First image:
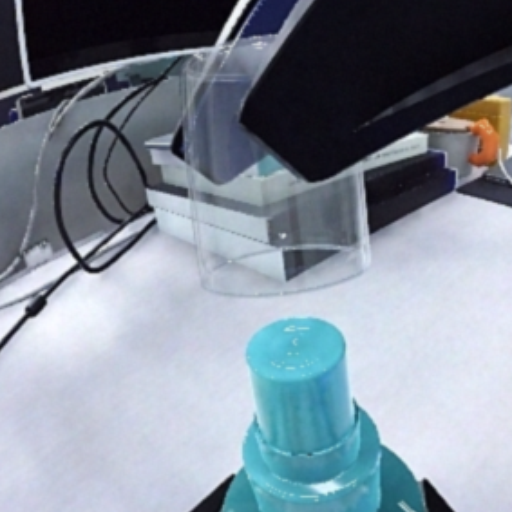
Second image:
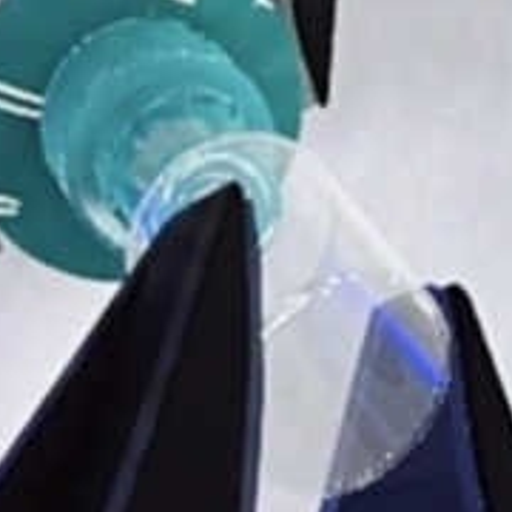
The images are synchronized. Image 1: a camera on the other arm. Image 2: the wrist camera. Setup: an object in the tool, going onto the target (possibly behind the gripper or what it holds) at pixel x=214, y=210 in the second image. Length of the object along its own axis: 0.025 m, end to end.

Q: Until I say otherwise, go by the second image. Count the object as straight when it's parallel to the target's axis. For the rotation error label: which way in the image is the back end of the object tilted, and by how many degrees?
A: Right, 7°

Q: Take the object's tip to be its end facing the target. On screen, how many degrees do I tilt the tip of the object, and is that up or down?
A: 10°, down

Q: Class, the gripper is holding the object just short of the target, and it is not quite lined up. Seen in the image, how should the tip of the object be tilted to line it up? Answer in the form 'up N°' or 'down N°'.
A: down 10°

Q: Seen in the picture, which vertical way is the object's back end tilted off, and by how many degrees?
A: Down, 10°

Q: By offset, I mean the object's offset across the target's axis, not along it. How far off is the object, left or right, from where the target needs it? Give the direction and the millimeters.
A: 0.9 mm left

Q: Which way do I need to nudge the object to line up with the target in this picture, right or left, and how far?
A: Right, 0.9 mm

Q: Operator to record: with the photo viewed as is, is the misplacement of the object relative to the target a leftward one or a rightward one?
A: Leftward

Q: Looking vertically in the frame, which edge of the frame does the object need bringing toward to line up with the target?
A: The bottom edge
